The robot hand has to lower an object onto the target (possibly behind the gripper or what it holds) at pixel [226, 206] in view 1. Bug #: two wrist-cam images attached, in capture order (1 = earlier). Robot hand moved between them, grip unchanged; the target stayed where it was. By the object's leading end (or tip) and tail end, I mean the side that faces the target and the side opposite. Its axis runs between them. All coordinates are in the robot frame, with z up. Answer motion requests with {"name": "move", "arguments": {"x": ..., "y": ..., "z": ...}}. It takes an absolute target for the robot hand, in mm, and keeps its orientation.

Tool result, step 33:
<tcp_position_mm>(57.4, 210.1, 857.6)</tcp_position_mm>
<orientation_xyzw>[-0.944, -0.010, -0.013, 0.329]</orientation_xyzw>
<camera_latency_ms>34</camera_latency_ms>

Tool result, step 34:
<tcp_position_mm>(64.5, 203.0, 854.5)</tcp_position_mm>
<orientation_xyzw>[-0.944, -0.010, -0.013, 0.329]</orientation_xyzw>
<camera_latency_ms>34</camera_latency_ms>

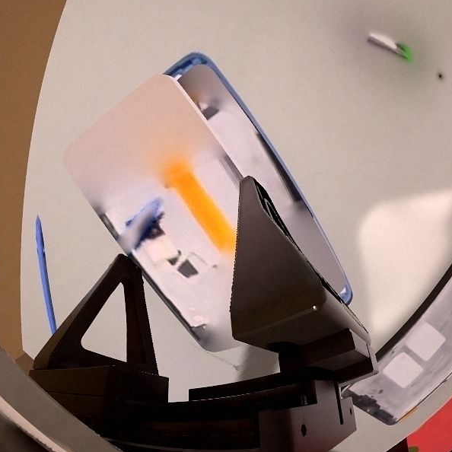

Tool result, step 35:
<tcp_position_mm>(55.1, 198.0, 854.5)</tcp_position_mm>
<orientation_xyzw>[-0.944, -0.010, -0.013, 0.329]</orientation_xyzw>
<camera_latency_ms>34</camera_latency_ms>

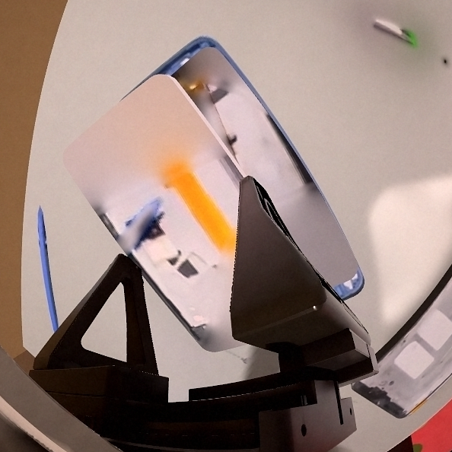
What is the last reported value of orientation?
[-0.944, -0.010, -0.013, 0.329]
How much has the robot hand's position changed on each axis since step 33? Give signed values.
(-2.3, -12.1, -3.1)
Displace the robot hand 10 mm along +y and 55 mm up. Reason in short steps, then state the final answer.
Now at (55.1, 198.0, 854.5)
Move by (0.0, 10.0, 55.0)
x: 55.1 + 0.0 = 55.1
y: 198.0 + 10.0 = 208.0
z: 854.5 + 55.0 = 909.5
So: {"name": "move", "arguments": {"x": 55.1, "y": 208.0, "z": 909.5}}
